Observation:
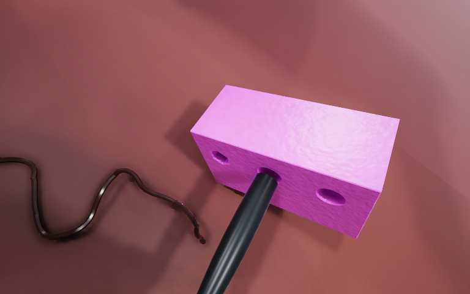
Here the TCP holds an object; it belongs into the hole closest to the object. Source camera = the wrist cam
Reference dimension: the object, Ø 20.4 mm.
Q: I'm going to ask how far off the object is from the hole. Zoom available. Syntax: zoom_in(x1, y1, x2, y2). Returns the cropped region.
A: zoom_in(200, 150, 320, 270)
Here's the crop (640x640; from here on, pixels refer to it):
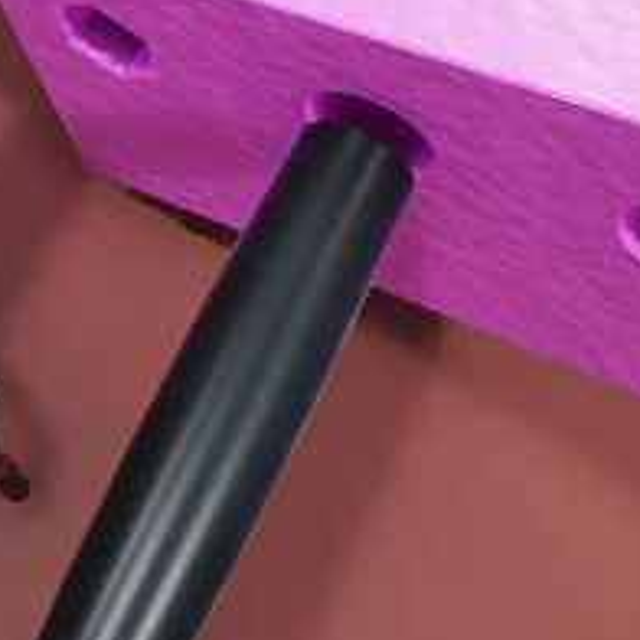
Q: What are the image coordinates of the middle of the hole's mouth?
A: (369, 135)
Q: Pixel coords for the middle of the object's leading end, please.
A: (357, 156)
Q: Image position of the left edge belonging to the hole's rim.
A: (305, 102)
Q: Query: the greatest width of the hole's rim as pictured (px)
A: 145 px
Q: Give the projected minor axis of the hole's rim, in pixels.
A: 62 px
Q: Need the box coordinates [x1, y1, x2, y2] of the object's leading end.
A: [299, 118, 417, 193]
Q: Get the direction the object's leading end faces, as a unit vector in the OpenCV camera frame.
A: [0.47, -0.76, 0.45]
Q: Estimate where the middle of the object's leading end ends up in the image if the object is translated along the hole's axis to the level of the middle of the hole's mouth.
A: (366, 140)
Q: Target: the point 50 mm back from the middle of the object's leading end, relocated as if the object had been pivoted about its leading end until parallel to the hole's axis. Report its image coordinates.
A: (203, 454)
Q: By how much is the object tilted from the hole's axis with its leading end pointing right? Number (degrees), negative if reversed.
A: -1
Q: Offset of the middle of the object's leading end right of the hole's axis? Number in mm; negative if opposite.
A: 0
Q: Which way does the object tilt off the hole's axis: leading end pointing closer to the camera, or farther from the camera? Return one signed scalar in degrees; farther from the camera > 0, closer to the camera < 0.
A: -1
